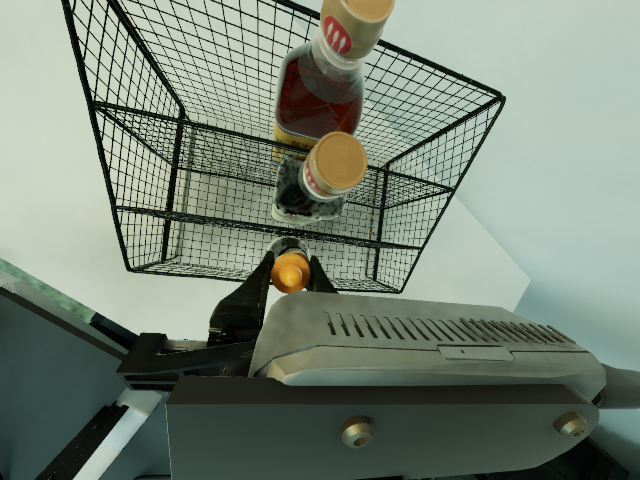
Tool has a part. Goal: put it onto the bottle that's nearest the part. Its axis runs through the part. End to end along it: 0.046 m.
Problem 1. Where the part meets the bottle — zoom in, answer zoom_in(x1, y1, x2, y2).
zoom_in(230, 220, 330, 320)
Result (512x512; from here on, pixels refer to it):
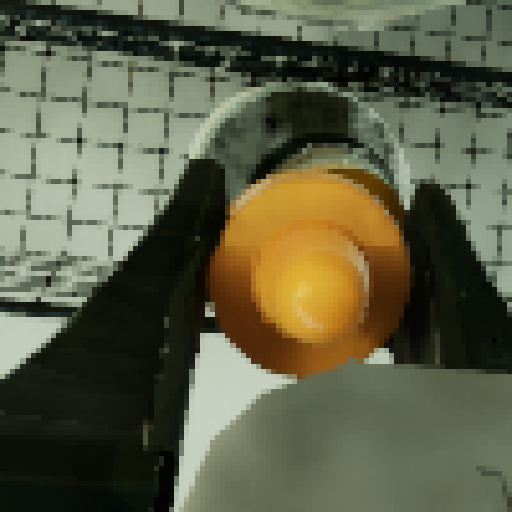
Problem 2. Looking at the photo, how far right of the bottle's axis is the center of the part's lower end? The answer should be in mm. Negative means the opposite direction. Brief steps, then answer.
Leading end at (305, 265), bottle at (342, 233)
Gap along the axis ≈ 24.6 mm
Pushed straight on, it lands at (290, 242)
Its miss has a component of 52.4 px left
Scale that way ≈ 5.29 px/mm
Offset = 52.4 / 5.29 = 9.9 mm
Answer: -9.9
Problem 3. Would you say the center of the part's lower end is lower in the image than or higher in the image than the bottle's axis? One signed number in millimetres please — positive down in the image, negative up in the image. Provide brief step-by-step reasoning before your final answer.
Leading end at (305, 265), bottle at (342, 233)
Gap along the axis ≈ 24.6 mm
Pushed straight on, it lands at (290, 242)
Its miss has a component of 7.3 px down in the image
Scale that way ≈ 5.26 px/mm
Offset = 7.3 / 5.26 = 1.4 mm
Answer: 1.4
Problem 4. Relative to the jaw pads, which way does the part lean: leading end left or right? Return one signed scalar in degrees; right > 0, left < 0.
0
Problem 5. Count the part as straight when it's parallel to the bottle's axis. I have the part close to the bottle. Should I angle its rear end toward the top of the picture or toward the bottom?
Bottom
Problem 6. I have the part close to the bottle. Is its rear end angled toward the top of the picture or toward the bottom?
Top
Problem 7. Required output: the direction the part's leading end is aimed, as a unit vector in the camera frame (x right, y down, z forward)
[-0.20, 0.05, 0.98]
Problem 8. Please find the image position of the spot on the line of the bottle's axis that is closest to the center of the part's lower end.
(364, 254)
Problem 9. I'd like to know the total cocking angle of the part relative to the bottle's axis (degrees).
5 degrees
